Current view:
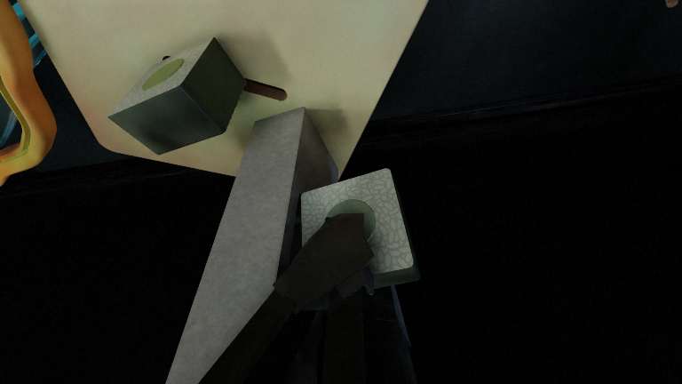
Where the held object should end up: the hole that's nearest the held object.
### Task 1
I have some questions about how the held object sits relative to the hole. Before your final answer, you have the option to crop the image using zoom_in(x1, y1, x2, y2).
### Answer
zoom_in(240, 140, 440, 340)
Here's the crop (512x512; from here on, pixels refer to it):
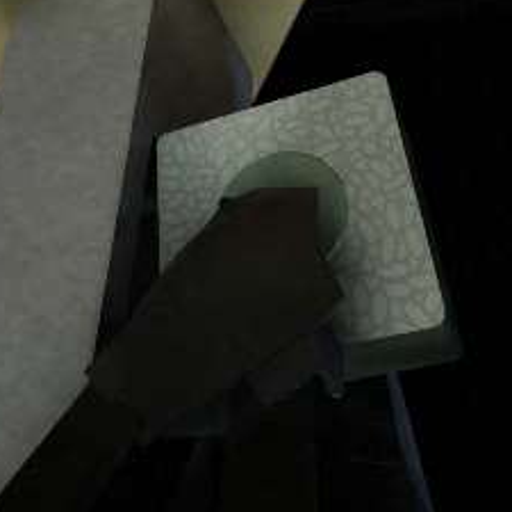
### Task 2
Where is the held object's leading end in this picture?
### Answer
(189, 268)
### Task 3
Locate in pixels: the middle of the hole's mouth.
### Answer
(170, 272)
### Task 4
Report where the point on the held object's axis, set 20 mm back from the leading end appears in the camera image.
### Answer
(310, 239)
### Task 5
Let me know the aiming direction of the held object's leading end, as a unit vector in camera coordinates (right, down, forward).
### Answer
[-0.93, 0.27, 0.24]
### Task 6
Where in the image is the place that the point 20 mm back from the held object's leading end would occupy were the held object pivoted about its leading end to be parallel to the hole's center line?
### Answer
(312, 251)
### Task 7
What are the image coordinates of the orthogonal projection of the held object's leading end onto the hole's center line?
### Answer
(191, 270)
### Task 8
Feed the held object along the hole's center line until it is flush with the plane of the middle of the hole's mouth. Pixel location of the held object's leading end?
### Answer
(169, 271)
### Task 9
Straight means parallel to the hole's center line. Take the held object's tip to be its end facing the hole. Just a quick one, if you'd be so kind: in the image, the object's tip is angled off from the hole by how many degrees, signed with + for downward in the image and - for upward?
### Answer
+5°
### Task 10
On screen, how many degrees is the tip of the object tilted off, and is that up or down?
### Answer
5°, down
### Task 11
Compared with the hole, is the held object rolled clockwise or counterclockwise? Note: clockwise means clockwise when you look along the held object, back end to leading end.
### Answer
Counterclockwise
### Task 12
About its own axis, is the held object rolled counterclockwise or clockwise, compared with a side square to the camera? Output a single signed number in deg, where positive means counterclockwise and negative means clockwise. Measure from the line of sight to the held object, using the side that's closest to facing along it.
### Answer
-23
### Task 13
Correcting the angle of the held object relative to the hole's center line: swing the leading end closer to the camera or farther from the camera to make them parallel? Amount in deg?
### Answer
1° farther
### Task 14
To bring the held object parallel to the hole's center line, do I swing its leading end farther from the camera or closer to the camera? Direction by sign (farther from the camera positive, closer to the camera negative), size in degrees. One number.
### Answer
+1
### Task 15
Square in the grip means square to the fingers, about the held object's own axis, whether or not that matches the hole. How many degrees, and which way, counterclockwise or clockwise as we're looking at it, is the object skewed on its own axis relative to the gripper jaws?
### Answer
2 degrees counterclockwise
